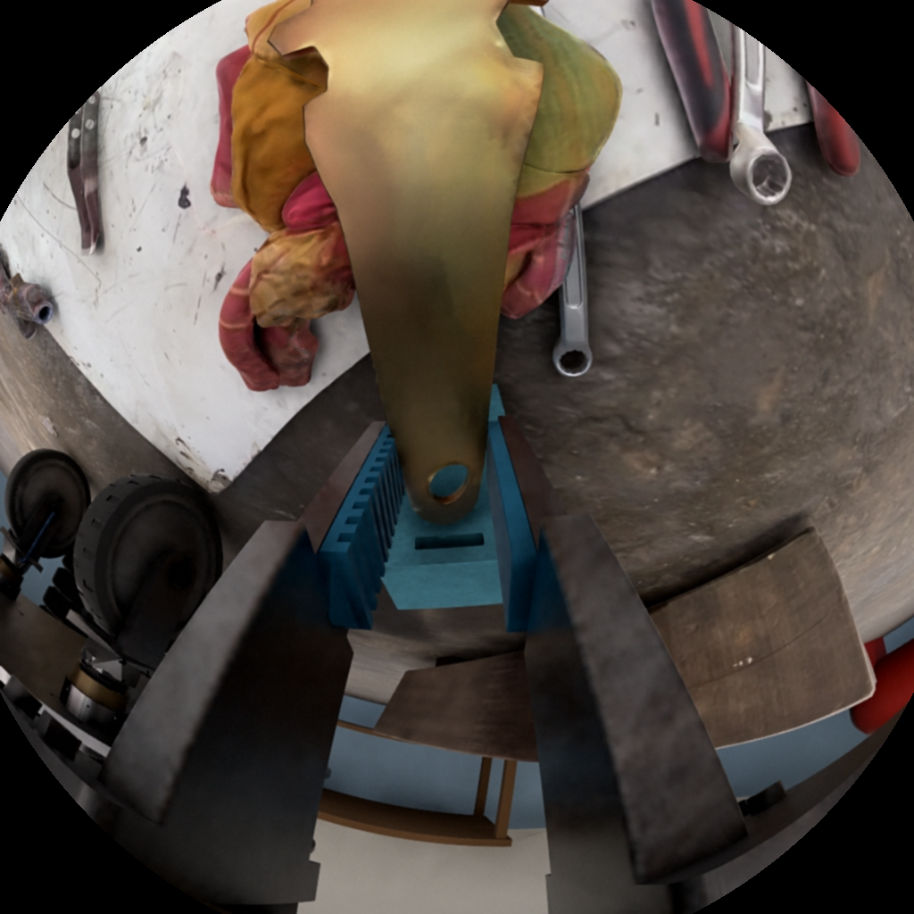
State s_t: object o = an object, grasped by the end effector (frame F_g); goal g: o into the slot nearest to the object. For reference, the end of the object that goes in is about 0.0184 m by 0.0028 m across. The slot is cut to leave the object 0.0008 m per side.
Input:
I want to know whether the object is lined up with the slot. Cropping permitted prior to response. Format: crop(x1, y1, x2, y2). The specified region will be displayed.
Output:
crop(260, 260, 590, 590)
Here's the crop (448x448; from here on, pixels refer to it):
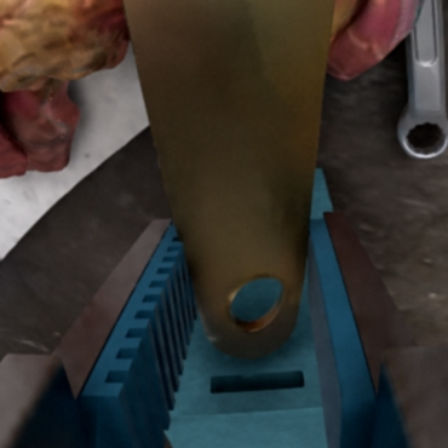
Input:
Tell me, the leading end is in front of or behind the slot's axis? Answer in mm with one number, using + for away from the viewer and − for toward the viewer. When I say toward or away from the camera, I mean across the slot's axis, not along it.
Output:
5
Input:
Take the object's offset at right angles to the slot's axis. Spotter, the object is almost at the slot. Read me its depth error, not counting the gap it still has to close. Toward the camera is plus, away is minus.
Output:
-5 mm
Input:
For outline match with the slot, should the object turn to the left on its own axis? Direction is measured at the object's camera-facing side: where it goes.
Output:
yes
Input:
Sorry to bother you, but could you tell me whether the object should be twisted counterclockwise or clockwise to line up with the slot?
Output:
Clockwise
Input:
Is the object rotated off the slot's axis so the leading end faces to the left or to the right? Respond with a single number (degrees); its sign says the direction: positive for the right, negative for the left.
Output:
-0.9
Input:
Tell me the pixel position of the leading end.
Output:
(253, 355)
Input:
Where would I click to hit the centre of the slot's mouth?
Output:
(257, 382)
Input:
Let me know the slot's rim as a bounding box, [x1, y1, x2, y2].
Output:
[210, 370, 304, 393]
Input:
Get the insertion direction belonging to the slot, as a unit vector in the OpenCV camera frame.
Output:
[0.05, 0.71, 0.70]
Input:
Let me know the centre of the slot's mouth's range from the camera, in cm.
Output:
10.3 cm
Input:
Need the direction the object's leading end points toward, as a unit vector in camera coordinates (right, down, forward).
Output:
[0.04, 0.71, 0.70]
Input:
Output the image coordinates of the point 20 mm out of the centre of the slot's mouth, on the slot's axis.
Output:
(249, 323)
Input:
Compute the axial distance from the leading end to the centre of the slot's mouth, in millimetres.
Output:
3 mm
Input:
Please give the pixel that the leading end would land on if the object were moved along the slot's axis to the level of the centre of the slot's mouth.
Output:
(254, 362)
